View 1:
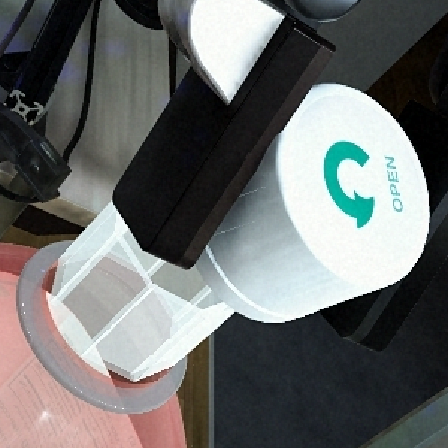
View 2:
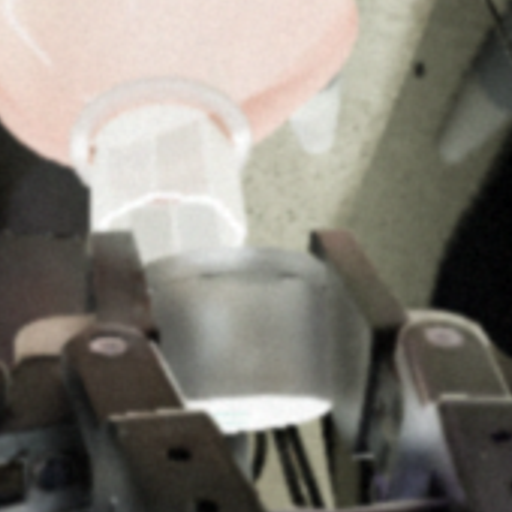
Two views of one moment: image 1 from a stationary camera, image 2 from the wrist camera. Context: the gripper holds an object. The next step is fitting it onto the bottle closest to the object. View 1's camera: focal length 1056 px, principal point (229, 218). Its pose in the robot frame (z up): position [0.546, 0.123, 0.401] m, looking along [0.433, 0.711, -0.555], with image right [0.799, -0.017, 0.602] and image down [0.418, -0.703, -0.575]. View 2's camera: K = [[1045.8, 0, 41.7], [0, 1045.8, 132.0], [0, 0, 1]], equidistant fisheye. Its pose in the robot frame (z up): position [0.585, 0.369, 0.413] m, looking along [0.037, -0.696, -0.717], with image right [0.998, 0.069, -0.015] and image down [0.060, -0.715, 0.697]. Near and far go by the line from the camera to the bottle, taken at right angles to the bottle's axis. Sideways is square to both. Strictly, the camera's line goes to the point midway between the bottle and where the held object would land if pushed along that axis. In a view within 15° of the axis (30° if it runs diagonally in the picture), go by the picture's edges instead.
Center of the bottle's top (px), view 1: (183, 245)
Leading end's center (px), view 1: (259, 224)
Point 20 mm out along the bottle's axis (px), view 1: (261, 169)
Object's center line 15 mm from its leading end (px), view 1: (322, 197)
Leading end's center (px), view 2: (227, 275)
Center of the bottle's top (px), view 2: (168, 244)
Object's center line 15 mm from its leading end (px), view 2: (233, 367)
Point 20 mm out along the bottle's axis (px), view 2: (176, 343)
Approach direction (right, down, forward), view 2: [0.02, -0.70, 0.72]
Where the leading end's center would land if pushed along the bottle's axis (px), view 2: (222, 235)
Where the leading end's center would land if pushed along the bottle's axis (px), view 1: (226, 254)
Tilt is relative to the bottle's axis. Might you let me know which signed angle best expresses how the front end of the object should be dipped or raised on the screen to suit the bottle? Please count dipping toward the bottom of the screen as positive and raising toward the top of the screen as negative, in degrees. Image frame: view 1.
+12.7°
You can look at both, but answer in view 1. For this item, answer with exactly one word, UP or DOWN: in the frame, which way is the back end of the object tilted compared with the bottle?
DOWN
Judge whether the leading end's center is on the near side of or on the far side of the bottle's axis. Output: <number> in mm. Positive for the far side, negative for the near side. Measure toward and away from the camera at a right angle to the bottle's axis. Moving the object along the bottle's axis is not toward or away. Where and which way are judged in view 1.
7.0
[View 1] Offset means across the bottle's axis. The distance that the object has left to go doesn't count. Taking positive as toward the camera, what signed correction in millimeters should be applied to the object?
+7.0 mm
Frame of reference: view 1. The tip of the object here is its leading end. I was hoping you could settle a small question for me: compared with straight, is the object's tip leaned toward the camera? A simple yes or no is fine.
No
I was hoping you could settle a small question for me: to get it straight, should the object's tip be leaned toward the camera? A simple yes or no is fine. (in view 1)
Yes
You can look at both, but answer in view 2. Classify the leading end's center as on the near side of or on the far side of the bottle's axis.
Near side
